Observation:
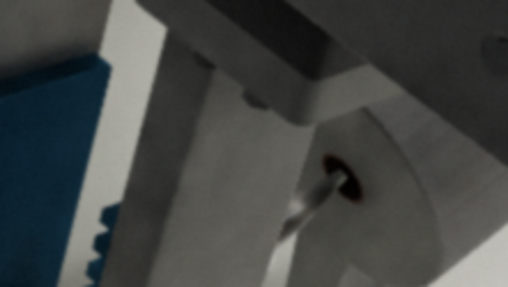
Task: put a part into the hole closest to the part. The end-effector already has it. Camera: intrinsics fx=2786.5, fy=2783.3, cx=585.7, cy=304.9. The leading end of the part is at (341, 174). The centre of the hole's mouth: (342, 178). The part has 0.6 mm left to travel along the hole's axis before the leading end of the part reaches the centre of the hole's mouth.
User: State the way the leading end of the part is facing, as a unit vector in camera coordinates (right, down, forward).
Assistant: [0.67, -0.59, 0.45]

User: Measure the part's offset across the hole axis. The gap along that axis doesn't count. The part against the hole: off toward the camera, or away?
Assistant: toward the camera

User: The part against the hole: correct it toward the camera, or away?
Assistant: away

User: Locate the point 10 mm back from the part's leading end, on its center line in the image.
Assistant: (289, 216)

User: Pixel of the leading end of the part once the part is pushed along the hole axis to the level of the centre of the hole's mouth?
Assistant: (344, 172)
